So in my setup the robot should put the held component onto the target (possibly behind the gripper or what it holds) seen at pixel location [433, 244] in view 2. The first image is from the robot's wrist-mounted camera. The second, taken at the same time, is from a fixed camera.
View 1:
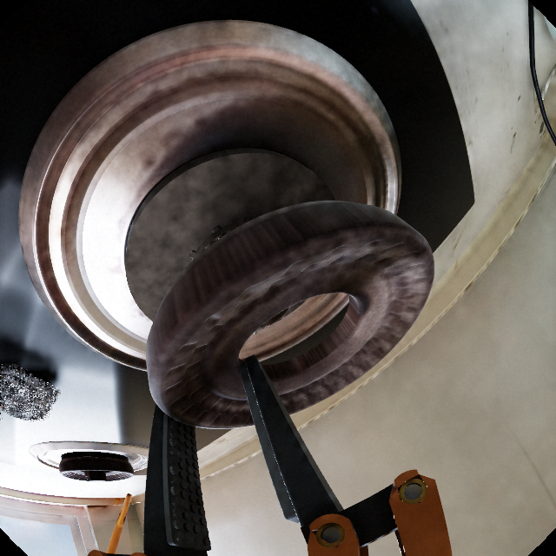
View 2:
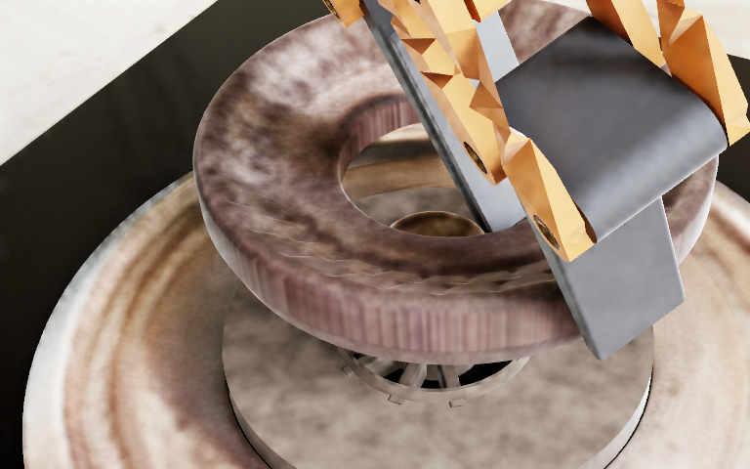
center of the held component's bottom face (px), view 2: x=451, y=185
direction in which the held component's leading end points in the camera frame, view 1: [-0.39, -0.63, 0.67]
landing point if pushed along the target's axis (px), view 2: x=452, y=212
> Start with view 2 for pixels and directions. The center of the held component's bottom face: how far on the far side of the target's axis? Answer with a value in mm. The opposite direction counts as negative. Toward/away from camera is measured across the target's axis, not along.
+12
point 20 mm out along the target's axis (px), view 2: x=432, y=180
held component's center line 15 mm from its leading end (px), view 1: x=311, y=356
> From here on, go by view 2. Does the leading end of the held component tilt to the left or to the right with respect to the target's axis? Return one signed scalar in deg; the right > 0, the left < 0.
0
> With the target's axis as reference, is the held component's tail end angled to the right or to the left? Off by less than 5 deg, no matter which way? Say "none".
none
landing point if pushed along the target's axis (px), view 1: x=286, y=313
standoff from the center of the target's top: 9 mm
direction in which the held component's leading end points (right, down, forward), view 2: [0.06, 0.74, 0.67]
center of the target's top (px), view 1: x=264, y=309
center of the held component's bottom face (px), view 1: x=294, y=328
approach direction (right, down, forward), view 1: [-0.40, -0.64, 0.66]
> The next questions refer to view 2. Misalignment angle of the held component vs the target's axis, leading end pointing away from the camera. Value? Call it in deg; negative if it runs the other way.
+1
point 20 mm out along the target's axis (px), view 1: x=284, y=348
